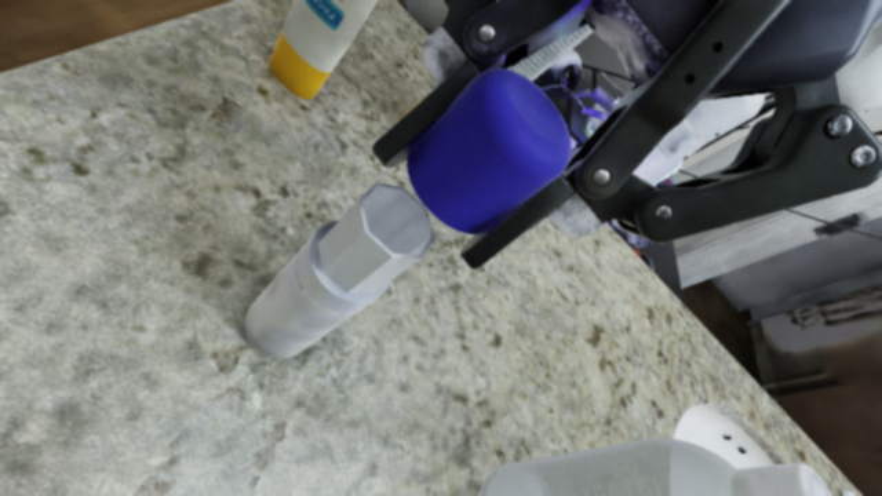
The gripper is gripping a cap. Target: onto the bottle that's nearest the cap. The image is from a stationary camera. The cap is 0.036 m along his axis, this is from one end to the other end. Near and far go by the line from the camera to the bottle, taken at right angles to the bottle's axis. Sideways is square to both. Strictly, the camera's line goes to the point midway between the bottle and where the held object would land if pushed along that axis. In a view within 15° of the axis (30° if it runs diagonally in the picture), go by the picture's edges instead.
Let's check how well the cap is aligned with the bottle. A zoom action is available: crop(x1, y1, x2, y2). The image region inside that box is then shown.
crop(310, 20, 610, 320)
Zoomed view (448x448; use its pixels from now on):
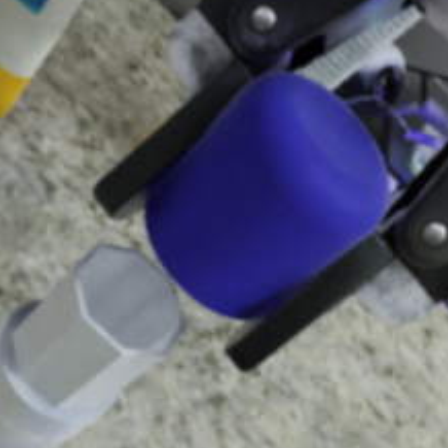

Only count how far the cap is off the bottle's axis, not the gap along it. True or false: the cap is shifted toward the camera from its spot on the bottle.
False

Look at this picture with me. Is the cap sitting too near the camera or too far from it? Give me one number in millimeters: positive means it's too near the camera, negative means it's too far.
-8 mm

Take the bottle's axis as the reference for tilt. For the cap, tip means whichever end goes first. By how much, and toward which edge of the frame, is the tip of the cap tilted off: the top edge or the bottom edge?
2° toward the bottom edge

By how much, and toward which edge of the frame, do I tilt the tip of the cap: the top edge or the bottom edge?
2° toward the top edge

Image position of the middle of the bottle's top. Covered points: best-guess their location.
(131, 298)

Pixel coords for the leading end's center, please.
(215, 245)

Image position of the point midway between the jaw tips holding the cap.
(170, 282)

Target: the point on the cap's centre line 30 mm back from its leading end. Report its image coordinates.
(314, 155)

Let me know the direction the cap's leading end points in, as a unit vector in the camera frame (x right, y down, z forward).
[-0.59, 0.45, 0.67]

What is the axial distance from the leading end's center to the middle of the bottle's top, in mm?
21 mm

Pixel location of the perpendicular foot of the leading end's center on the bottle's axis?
(187, 249)

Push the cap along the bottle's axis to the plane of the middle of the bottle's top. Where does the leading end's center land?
(158, 293)
